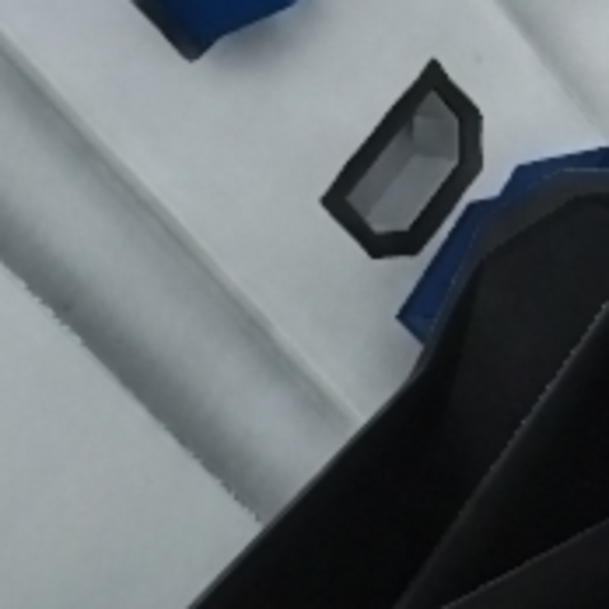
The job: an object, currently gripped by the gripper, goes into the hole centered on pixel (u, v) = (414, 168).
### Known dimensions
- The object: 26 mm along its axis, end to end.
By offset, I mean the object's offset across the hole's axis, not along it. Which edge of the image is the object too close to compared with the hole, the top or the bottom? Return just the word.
bottom
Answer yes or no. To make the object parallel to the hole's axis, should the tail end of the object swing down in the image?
Yes
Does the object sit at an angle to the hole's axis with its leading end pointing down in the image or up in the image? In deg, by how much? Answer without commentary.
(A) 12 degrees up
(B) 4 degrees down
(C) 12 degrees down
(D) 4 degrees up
C
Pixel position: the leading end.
(456,281)
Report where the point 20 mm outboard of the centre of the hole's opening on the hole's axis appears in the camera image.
(510,182)
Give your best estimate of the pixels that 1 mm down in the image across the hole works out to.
8.2
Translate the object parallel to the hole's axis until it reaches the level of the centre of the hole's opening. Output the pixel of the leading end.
(397,265)
